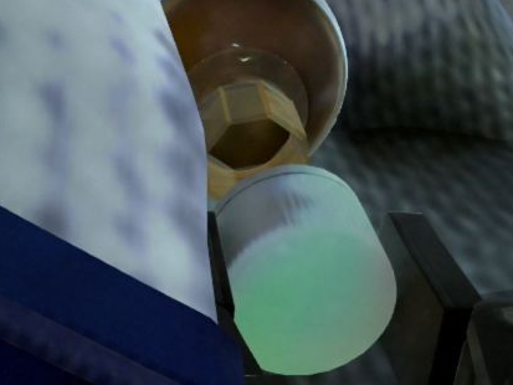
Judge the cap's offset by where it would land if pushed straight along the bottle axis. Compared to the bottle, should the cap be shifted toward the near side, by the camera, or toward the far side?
Toward the far side, 2.2 mm.

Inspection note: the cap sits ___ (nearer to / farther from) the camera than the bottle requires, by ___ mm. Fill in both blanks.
Nearer to, 2.2 mm

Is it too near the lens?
Yes

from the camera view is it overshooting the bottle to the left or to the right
to the right

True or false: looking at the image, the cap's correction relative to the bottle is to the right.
False

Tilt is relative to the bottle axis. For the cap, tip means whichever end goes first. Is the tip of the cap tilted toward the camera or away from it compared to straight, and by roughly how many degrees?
Toward the camera, 4°

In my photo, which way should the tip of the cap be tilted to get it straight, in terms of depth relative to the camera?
Away from the camera

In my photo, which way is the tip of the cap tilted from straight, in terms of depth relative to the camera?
Toward the camera
